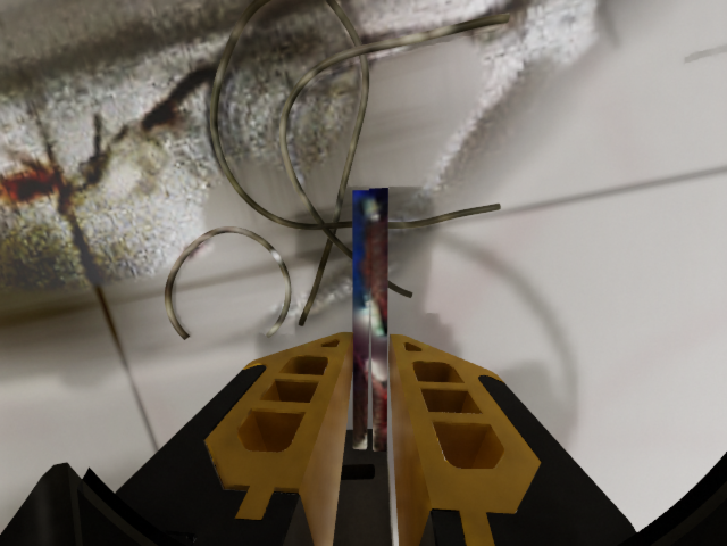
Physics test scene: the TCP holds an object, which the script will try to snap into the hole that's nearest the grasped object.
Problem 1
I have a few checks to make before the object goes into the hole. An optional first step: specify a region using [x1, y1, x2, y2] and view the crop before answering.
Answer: [290, 330, 480, 520]
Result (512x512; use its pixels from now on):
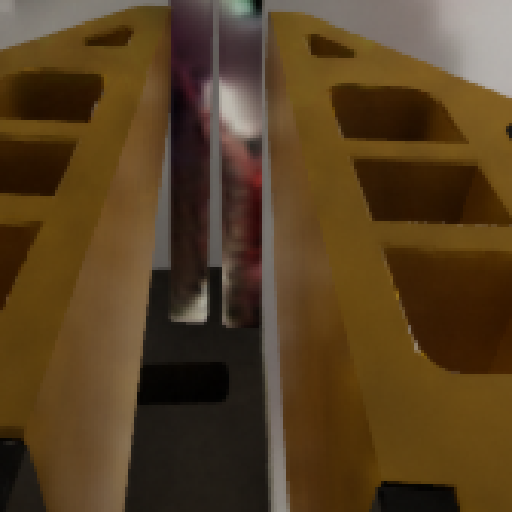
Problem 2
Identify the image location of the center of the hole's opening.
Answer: [170, 382]
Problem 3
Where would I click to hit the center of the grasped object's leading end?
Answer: [215, 318]
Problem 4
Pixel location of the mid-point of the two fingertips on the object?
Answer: [216, 36]
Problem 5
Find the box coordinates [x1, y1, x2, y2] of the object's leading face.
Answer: [169, 308, 261, 329]
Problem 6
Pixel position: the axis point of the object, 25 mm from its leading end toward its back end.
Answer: [215, 189]
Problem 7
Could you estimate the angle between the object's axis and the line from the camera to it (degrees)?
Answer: 40
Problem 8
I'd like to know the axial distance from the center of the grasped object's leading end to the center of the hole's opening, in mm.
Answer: 11.2
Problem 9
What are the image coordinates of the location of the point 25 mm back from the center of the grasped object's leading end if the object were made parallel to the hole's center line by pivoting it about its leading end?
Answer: [203, 173]
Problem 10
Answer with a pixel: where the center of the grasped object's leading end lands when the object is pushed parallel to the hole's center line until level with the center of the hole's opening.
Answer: [220, 380]
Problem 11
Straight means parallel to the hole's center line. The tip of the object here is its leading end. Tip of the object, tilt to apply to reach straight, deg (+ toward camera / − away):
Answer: 8°
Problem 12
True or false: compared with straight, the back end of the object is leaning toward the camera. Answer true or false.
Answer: true
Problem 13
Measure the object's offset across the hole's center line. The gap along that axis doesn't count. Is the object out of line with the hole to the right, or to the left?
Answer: right
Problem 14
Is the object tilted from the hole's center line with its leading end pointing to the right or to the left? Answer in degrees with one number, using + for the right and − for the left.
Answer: -3
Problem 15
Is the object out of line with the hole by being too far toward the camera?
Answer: Yes
